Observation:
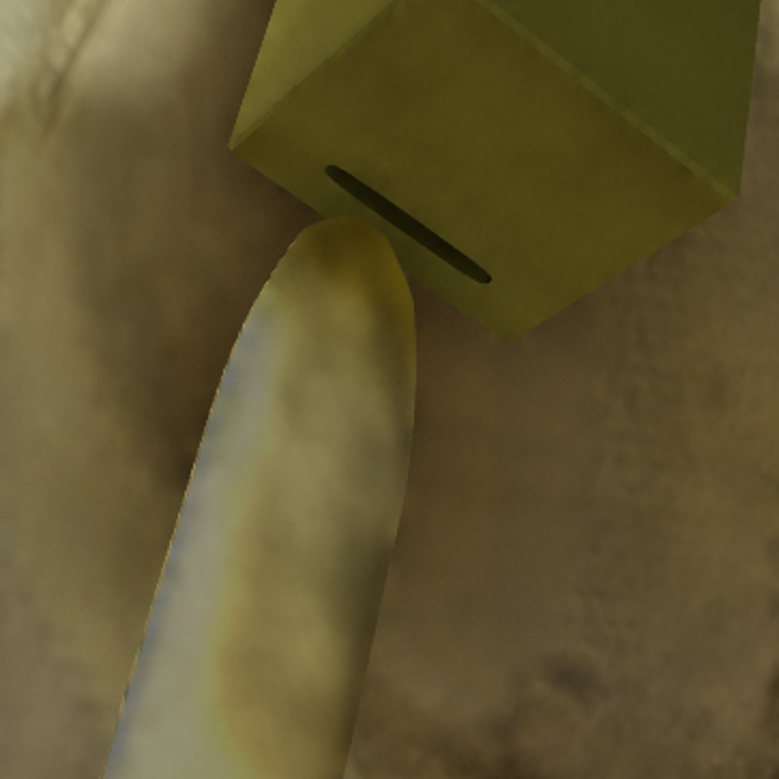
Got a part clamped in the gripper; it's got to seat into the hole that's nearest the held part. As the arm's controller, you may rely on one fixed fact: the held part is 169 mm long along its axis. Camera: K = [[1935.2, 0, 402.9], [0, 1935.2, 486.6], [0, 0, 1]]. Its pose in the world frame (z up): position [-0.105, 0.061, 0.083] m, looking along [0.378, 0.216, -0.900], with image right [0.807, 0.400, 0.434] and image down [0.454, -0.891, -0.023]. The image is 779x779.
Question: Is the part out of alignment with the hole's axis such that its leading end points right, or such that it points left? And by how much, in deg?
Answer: 0 degrees

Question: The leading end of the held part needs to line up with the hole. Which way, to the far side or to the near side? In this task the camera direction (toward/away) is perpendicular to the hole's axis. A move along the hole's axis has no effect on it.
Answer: Far side

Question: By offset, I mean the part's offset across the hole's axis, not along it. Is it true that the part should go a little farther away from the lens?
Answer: Yes

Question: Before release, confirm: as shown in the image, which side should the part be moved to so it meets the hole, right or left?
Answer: Right

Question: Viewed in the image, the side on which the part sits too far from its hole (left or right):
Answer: Left

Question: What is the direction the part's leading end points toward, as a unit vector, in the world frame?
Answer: [0.02, 0.90, -0.44]

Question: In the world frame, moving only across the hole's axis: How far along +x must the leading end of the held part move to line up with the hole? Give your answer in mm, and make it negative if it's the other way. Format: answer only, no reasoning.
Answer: 5.6

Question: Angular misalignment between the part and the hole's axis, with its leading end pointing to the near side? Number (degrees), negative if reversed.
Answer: -1

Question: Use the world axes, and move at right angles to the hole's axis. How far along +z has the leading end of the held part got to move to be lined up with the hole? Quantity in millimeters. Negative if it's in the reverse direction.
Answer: -3.8

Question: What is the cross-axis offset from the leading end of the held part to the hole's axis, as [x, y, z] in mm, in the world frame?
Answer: [5.6, -1.8, -3.8]

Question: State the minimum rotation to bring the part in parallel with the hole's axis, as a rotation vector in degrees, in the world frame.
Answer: [1, 0, 1]

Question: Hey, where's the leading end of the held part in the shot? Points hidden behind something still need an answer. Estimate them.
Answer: (369, 228)

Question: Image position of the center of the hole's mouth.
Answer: (409, 225)

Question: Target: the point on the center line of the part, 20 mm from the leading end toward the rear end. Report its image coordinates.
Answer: (320, 410)

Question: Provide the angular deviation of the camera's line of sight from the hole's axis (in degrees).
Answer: 47 degrees

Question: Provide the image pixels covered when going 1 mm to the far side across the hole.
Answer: 7.8

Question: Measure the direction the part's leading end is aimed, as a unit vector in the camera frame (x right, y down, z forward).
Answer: [0.18, -0.78, 0.59]

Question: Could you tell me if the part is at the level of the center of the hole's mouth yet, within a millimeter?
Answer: No

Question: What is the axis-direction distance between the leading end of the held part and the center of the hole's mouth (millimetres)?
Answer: 7.0 mm

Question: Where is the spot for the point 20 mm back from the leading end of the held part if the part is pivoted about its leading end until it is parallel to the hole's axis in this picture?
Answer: (321, 413)

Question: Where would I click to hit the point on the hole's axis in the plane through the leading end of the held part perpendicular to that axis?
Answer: (395, 284)

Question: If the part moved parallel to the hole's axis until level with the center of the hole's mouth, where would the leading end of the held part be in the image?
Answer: (385, 168)
